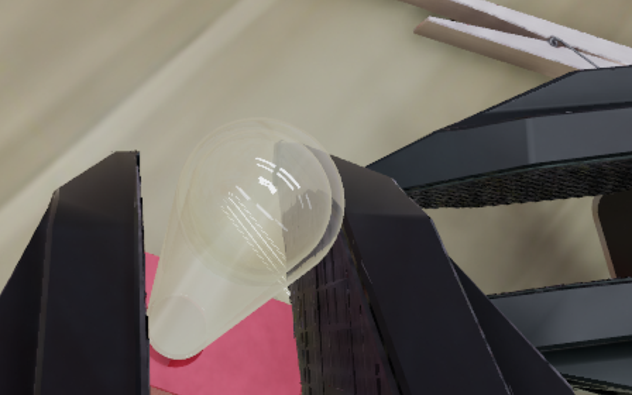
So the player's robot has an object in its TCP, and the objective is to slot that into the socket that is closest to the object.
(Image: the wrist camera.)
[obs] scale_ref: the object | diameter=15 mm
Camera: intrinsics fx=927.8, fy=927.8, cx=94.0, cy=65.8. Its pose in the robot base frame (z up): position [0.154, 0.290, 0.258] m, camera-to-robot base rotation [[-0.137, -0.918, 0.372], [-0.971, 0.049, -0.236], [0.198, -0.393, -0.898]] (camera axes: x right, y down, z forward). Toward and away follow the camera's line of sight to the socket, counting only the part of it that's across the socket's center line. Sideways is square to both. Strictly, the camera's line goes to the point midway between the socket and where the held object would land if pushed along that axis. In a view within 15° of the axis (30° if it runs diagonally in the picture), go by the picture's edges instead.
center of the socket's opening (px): (173, 330)
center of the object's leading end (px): (177, 325)
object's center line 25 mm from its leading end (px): (183, 316)
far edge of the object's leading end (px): (206, 310)
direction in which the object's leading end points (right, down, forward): [0.04, 0.33, 0.94]
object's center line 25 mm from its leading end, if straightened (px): (211, 307)
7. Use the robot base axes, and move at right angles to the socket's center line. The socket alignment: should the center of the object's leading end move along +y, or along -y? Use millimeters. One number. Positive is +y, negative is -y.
0
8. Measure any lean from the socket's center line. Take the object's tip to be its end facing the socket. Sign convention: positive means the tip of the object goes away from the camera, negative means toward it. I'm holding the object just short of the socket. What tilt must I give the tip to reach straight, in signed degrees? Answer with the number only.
-14
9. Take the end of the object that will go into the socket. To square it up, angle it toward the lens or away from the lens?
Toward the lens
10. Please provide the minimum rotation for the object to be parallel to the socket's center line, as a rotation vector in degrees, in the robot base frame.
[14, 2, 0]
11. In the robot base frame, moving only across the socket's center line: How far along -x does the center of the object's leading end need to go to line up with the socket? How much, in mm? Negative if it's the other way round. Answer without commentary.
+1
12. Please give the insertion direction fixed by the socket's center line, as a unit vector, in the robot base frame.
[0.00, 0.00, -1.00]
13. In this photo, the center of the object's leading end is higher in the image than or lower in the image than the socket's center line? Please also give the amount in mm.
higher, 1 mm
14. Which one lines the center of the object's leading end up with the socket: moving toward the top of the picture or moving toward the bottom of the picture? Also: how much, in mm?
down, 1 mm
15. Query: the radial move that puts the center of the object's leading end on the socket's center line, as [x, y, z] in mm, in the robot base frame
[-0.7, -0.1, 0.0]
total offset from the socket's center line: 1 mm
